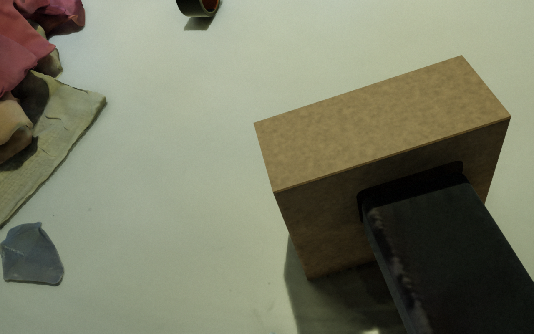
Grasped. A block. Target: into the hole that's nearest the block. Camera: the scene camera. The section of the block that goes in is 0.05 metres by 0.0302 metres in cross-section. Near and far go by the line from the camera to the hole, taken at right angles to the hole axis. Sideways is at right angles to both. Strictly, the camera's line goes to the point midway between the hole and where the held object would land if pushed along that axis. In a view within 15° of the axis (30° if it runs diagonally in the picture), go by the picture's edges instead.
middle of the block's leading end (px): (408, 197)
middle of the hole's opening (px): (409, 193)
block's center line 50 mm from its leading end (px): (459, 295)
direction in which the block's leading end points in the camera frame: [-0.22, -0.76, 0.62]
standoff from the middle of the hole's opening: 0.1 mm
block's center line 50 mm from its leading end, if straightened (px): (458, 295)
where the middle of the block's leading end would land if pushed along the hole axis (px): (408, 197)
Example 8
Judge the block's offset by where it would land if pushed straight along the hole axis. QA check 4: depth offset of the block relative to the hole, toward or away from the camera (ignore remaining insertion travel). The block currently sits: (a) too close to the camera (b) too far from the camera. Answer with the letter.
b
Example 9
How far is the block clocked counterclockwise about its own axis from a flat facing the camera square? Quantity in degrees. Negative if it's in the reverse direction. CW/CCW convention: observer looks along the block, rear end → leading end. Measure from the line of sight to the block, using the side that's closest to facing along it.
-16
